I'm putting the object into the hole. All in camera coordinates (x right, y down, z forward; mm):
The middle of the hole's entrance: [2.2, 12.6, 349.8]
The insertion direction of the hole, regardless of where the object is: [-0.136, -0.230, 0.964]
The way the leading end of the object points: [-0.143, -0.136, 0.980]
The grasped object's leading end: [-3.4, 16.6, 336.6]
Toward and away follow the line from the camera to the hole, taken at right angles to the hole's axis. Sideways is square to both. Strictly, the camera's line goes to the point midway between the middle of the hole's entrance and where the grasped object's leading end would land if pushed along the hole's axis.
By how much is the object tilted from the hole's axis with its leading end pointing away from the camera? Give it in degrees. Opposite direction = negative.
4.7
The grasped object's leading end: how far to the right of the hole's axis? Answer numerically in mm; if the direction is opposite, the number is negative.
-7
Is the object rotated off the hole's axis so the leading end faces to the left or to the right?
Left
